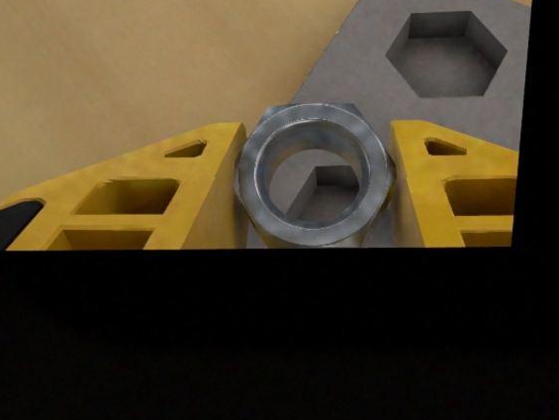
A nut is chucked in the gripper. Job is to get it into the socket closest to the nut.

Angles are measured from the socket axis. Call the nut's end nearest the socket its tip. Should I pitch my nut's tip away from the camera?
No.
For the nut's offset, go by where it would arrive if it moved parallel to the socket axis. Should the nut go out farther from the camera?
Yes
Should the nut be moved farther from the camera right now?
Yes
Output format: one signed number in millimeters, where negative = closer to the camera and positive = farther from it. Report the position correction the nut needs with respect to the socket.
9
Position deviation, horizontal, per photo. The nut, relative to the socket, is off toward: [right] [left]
Left
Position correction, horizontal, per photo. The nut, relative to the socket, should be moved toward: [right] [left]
Right
